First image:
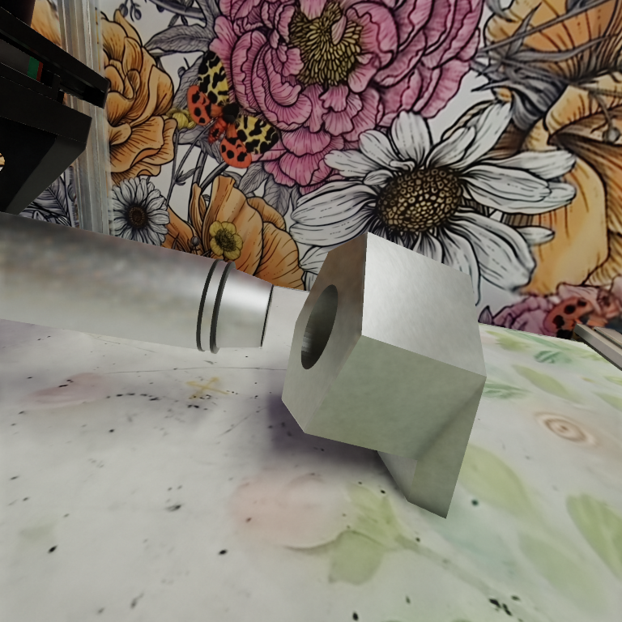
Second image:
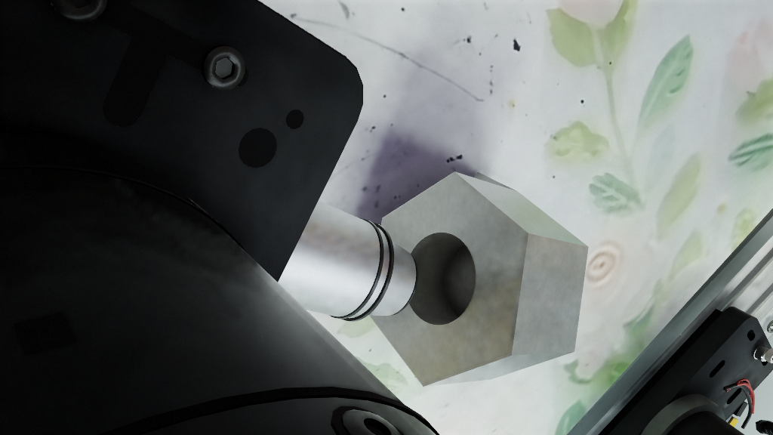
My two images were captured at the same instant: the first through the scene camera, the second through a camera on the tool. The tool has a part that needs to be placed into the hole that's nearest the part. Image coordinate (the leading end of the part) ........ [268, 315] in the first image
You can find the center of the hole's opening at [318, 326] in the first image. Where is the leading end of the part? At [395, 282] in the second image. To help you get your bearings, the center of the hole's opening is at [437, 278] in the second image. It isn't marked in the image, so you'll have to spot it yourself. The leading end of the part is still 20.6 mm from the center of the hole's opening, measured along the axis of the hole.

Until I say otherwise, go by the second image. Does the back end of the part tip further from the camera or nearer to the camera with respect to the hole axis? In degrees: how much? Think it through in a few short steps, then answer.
If it were straight, the part would be seen about 44° from end-on
It's seen about 51° from end-on
Its back end leans 51 - 44 = 7° further from the camera, so its leading end points nearer to the camera
Answer: 7° further
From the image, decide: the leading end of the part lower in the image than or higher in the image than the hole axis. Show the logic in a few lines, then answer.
Leading end at [395, 282], hole at [437, 278]
Gap along the axis ≈ 20.6 mm
Pushed straight in, it lands at [432, 285]
Its miss has a component of 8.0 px toward the bottom of the picture
Scale that way ≈ 2.62 px/mm
Offset = 8.0 / 2.62 = 3.1 mm
Answer: Lower
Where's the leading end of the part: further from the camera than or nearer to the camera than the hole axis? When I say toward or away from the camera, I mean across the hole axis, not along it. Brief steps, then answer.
The second image: leading end at [395, 282], hole at [437, 278]
The first image: leading end at [268, 315], hole at [318, 326]
Let g be the gap along the axis, d the offset away from the second image's camera, and s the offset downward in the second image
s ≈ 3.1 mm
In the second image it looks 15.1 mm out along the axis: 0.64 g + 0.77 d - 0.01 s = 15.1
In the first image it looks 18.8 mm out along the axis: 0.96 g - 0.04 d - 0.28 s = 18.8
Solving: g = 20.6 mm, d = 2.5 mm
Answer: Further
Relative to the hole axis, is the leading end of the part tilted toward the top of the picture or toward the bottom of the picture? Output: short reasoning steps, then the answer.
Leading end at [395, 282]
30 mm back along its center line: [327, 260]
If it were straight, that would be at [331, 277]
The difference has a component of 16.1 px toward the top of the picture
At about 3.08 px/mm, that's 16.1 / 3.08 = 5.2 mm
Its back end leans asin(5.2 / 30) = 10° that way, so its leading end points toward the bottom of the picture
Answer: Down
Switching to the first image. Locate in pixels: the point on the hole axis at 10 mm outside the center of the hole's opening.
[294, 318]
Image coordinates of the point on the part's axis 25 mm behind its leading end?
[201, 303]
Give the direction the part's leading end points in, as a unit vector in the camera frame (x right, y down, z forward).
[0.98, 0.19, 0.10]
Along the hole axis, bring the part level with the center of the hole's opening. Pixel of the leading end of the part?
[318, 332]
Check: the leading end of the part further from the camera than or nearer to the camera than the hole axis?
Nearer
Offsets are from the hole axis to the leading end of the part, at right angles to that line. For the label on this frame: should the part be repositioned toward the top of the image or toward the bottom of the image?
Top
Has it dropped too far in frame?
Yes
